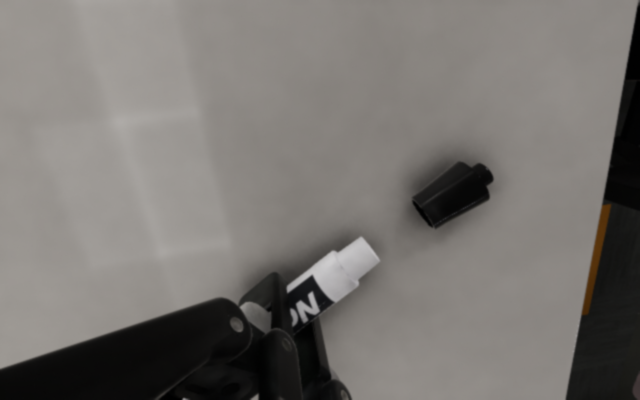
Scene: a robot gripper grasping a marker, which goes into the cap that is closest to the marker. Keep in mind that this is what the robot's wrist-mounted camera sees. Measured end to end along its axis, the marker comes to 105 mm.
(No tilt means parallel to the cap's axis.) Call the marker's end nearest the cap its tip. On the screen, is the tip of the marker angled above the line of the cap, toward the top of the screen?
Yes

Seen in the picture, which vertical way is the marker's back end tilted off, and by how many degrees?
Down, 4°

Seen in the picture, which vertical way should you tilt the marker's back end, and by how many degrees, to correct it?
Up, 4°
